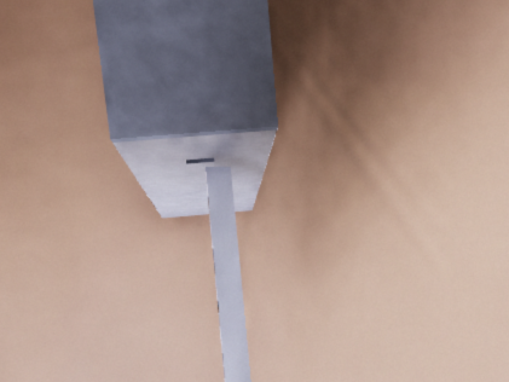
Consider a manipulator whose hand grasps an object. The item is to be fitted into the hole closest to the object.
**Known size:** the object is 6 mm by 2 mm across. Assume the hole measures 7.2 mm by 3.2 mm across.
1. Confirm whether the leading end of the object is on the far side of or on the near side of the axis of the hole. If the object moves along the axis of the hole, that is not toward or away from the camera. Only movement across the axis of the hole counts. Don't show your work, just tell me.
near side

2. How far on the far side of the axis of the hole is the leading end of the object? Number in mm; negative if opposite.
-4

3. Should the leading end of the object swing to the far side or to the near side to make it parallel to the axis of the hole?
near side

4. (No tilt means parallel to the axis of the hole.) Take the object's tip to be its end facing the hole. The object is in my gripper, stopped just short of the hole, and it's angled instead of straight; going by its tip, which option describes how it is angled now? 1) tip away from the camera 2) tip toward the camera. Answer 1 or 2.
1

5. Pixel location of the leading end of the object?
[217, 168]

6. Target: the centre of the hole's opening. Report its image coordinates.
[200, 160]

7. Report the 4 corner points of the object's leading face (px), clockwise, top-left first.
[205, 166], [230, 166], [229, 170], [205, 170]

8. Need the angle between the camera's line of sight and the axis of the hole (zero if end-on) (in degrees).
73 degrees

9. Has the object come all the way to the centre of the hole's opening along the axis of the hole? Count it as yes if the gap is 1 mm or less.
no

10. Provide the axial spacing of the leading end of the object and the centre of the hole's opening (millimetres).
3 mm

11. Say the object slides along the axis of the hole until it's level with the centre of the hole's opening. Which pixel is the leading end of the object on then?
[216, 154]

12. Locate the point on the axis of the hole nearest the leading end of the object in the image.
[201, 174]
